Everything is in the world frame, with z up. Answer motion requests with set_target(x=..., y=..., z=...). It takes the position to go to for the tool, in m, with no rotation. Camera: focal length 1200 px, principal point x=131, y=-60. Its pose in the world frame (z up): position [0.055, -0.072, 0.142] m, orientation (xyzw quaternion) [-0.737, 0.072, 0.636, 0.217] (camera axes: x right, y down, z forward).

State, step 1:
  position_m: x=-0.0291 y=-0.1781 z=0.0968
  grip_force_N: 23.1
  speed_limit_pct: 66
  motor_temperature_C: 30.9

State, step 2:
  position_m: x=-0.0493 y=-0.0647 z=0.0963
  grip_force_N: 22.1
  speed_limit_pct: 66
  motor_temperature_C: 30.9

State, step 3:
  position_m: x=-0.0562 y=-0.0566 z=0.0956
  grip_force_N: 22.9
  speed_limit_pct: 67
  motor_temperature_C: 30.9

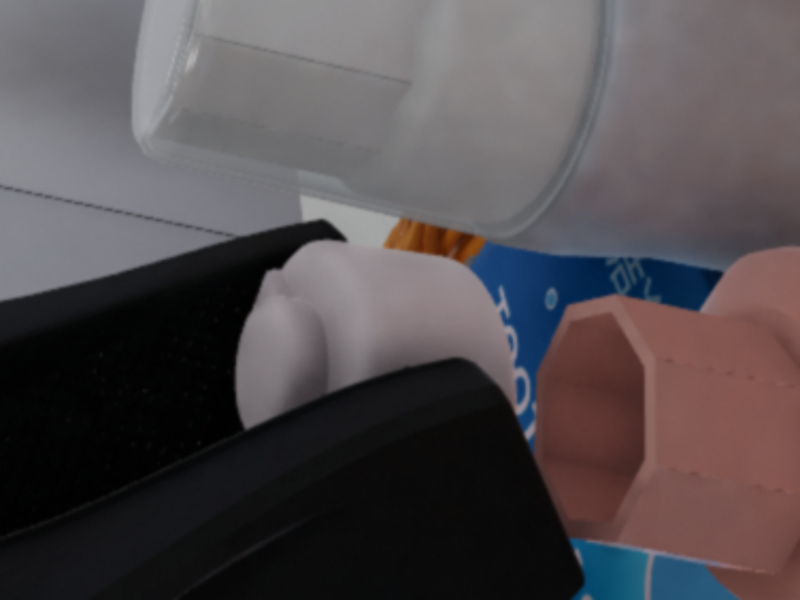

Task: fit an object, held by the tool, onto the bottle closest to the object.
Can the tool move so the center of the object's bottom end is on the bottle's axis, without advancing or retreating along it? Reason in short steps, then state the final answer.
Now at x=-0.0562 y=-0.0566 z=0.0956
Move by x=0.0143 y=-0.0009 z=0.0000
x: -0.0562 + 0.0143 = -0.0419
y: -0.0566 - 0.0009 = -0.0575
z: 0.0956 + 0.0000 = 0.0956
Final answer: set_target(x=-0.0419, y=-0.0575, z=0.0956)
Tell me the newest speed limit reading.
67%
